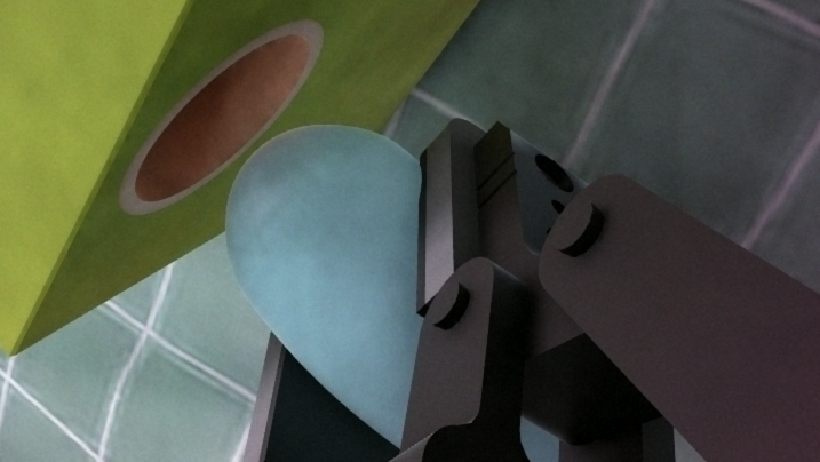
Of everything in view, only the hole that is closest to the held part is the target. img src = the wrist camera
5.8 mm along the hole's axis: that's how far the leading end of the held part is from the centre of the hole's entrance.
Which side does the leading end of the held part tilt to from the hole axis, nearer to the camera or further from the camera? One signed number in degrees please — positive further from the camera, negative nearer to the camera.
-1
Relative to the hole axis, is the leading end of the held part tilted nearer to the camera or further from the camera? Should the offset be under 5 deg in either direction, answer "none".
none
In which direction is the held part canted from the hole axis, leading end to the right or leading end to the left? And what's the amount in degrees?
1 deg left
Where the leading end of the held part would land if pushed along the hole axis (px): (229,124)
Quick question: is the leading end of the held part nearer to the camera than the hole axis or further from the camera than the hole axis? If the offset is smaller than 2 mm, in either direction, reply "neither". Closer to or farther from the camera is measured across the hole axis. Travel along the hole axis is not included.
Further
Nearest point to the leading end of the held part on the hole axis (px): (253,150)
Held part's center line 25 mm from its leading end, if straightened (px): (377,281)
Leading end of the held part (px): (256,153)
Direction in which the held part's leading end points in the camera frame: [-0.69, -0.71, 0.11]
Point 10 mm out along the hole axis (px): (273,171)
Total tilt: 1 deg
